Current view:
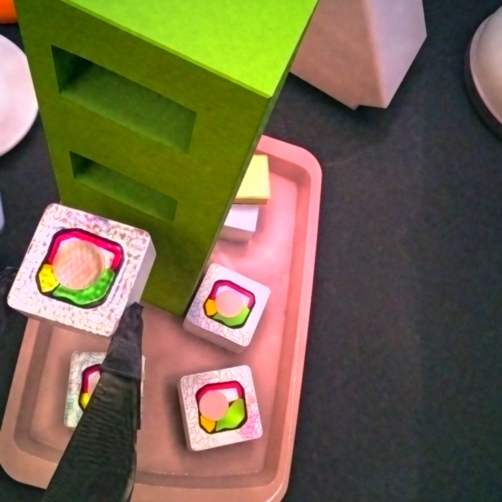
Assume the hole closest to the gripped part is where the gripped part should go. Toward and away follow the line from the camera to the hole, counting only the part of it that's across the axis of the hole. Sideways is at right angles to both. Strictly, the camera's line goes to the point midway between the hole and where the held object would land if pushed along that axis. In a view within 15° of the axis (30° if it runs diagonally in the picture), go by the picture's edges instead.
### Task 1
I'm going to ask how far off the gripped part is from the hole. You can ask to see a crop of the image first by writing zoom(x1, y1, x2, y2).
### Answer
zoom(10, 110, 280, 380)
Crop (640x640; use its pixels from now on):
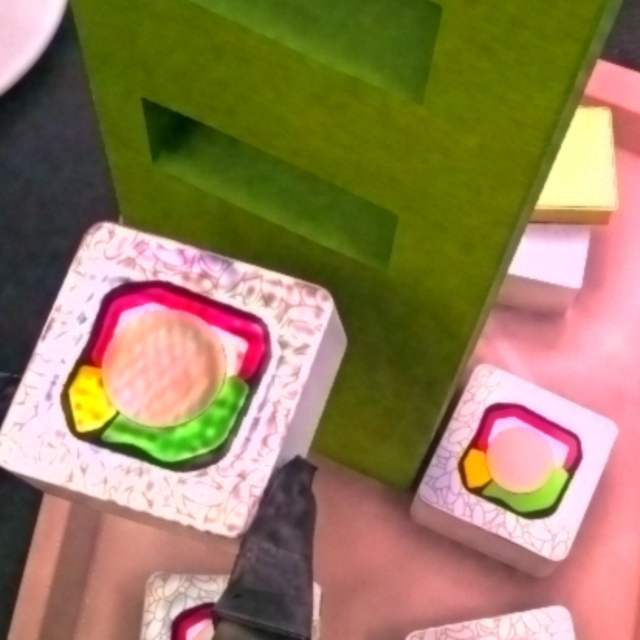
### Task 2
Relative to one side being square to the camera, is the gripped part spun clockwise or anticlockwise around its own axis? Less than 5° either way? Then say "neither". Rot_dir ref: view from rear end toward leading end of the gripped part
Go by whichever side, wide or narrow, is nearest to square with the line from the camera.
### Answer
anticlockwise
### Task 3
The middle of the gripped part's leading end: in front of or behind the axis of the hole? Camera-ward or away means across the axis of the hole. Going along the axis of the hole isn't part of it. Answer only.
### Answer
behind
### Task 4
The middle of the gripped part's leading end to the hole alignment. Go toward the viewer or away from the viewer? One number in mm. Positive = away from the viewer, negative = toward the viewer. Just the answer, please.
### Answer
-4.5
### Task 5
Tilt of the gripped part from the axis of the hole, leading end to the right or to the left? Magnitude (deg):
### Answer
left, 7°
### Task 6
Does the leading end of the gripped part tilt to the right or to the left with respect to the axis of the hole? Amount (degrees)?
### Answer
left, 7°
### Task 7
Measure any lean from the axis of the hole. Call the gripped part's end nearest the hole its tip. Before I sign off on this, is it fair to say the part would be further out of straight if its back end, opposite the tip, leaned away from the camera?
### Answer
Yes
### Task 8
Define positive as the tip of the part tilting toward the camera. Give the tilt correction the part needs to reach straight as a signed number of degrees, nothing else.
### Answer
-4
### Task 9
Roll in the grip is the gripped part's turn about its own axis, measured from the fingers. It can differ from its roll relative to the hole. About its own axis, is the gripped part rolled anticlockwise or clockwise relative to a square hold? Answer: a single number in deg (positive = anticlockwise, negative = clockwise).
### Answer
1
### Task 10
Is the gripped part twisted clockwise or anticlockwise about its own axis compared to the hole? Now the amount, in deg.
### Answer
anticlockwise, 7°
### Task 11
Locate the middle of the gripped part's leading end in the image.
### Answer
[227, 275]
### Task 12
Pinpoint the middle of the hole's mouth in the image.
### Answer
[270, 189]
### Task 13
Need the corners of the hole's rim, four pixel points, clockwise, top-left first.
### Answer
[140, 94], [399, 213], [386, 274], [153, 167]
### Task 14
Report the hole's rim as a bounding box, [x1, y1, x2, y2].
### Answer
[140, 94, 399, 274]
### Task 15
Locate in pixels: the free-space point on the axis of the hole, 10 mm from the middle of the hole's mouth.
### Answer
[239, 245]
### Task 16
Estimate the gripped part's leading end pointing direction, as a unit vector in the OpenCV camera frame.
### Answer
[0.29, -0.91, 0.28]
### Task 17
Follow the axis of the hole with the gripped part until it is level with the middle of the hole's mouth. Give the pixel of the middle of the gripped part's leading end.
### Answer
[268, 200]
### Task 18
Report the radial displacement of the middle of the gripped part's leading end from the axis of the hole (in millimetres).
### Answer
4.5 mm
